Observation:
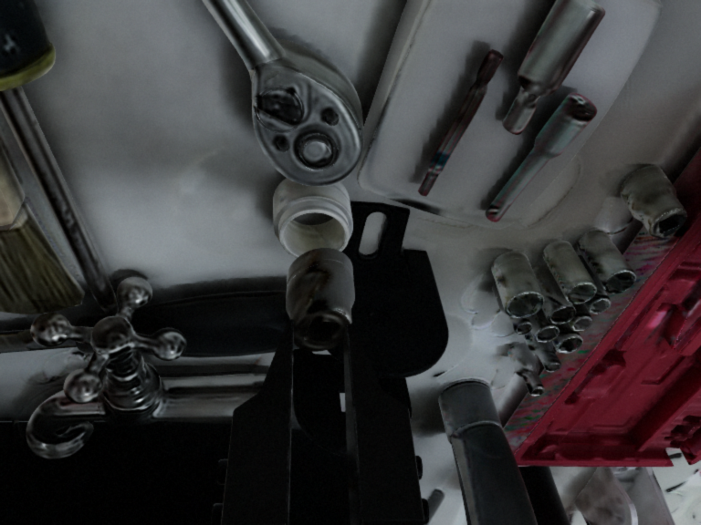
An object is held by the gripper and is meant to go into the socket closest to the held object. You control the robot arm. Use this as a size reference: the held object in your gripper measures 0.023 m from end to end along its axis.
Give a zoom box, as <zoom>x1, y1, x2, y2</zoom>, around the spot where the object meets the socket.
<zoom>210, 110, 450, 350</zoom>
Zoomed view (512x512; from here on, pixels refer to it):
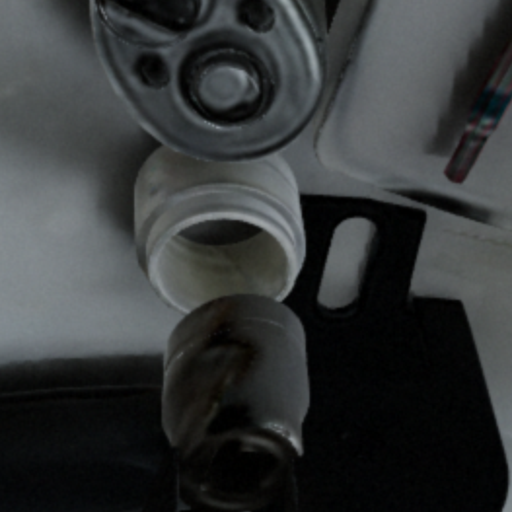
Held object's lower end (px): (233, 345)
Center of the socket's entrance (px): (222, 270)
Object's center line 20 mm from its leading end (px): (235, 449)
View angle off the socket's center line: 40.1°
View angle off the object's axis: 41.5°
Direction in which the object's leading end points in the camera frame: [-0.05, -0.65, 0.76]
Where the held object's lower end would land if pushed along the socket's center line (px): (219, 223)
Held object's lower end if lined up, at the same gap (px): (236, 393)
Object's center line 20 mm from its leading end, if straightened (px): (246, 452)
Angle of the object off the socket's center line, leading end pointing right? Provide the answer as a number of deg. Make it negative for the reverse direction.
3.7
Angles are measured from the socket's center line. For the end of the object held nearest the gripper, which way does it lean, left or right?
left
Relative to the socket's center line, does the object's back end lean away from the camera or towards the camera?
Towards
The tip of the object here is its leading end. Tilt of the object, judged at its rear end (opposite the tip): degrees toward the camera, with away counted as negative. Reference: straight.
2.2°
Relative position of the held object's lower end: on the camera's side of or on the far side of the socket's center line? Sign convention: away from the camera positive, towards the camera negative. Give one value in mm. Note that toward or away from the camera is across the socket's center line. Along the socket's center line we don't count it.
-9.6
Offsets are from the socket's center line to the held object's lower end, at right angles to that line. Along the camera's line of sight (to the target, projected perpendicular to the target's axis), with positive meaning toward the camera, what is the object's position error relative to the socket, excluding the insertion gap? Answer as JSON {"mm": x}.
{"mm": 9.6}
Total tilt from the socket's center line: 4.3°
